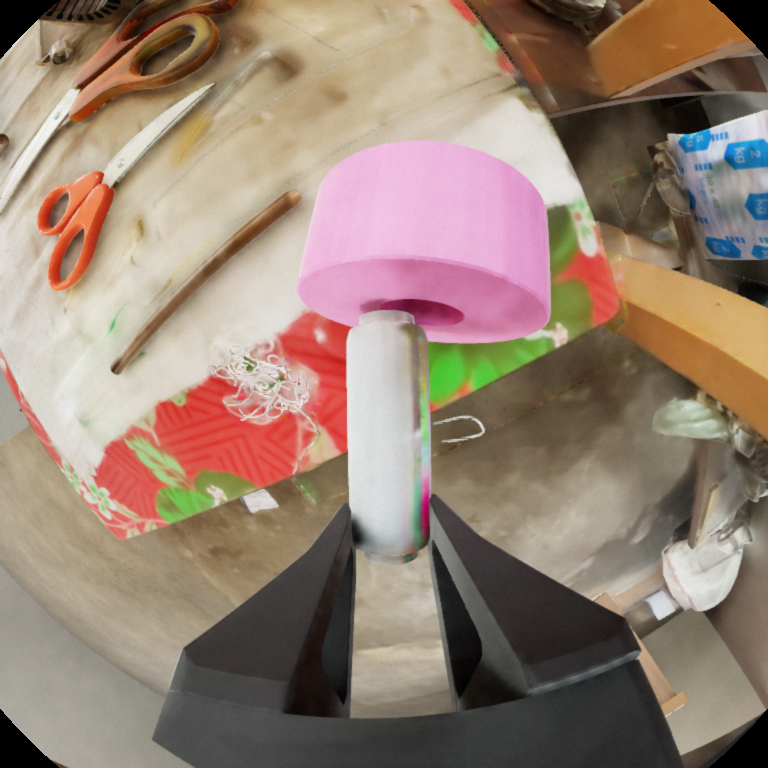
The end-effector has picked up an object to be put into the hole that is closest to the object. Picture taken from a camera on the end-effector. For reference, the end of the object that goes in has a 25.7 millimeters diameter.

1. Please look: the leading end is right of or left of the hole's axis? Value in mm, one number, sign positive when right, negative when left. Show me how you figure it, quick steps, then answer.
Leading end at (386, 318), hole at (421, 313)
Gap along the axis ≈ 2.8 mm
Pushed straight in, it lands at (387, 310)
Its miss has a component of 34.4 px left
Scale that way ≈ 3.09 px/mm
Offset = 34.4 / 3.09 = 11.1 mm
Answer: -11.1
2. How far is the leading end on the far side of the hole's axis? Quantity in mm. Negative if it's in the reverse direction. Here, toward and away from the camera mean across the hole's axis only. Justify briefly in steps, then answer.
Leading end at (386, 318), hole at (421, 313)
Gap along the axis ≈ 2.8 mm
Pushed straight in, it lands at (387, 310)
Its miss has a component of 0.5 px away from the camera
Scale that way ≈ 0.9 px/mm
Offset = 0.5 / 0.9 = 0.6 mm
Answer: +0.6
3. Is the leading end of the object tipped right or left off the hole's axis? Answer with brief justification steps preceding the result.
Leading end at (386, 318)
50 mm back along its center line: (390, 475)
If it were straight, that would be at (366, 473)
The difference has a component of 23.3 px right
At about 3.19 px/mm, that's 23.3 / 3.19 = 7.3 mm
Its back end leans asin(7.3 / 50) = 8° that way, so its leading end points left
Answer: Left
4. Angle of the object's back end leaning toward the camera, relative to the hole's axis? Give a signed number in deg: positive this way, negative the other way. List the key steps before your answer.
If it were straight, the object would be seen about 74° from end-on
It's seen about 74° from end-on
Its back end leans 74 - 74 = 0°
Answer: 0
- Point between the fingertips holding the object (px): (389, 513)
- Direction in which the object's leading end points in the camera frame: [-0.02, -1.00, 0.10]
